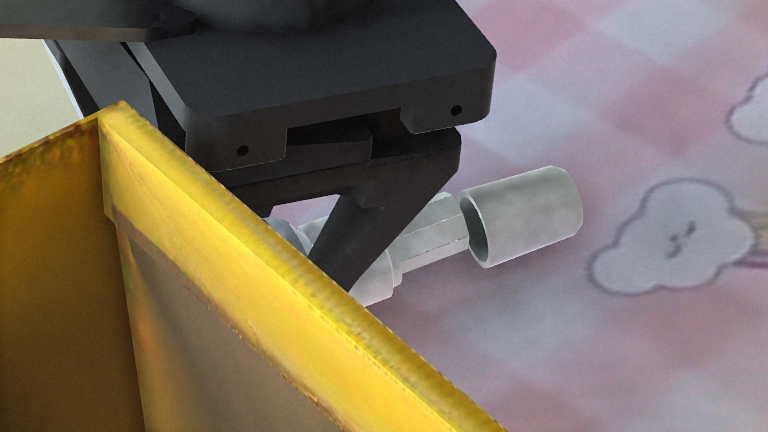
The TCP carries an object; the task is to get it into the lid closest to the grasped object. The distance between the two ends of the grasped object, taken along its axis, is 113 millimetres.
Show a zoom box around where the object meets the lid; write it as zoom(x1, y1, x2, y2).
zoom(340, 150, 500, 310)
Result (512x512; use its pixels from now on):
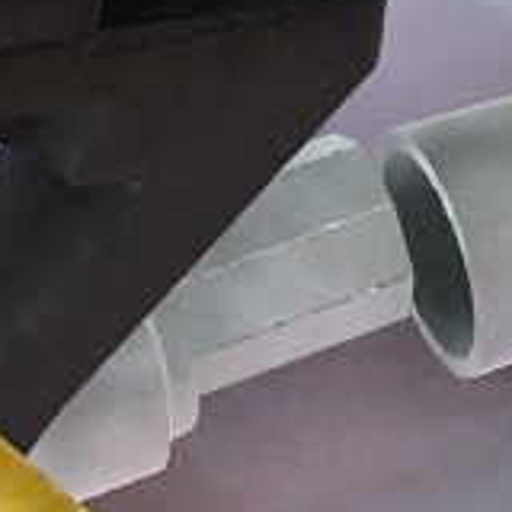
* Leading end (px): (372, 224)
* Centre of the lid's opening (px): (428, 254)
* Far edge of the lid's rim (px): (398, 264)
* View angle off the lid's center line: 73°
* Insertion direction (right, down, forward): [0.92, -0.30, 0.27]
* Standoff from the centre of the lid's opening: 2.9 mm
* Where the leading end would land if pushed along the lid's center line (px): (409, 212)
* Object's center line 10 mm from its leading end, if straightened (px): (241, 267)

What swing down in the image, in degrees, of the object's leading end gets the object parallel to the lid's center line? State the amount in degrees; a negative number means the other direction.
2

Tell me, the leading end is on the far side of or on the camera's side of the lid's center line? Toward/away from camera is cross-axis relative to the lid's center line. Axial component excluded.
Far side

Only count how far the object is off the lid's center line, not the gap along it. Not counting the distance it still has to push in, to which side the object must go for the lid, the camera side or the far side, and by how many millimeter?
To the camera side, 1.3 mm.
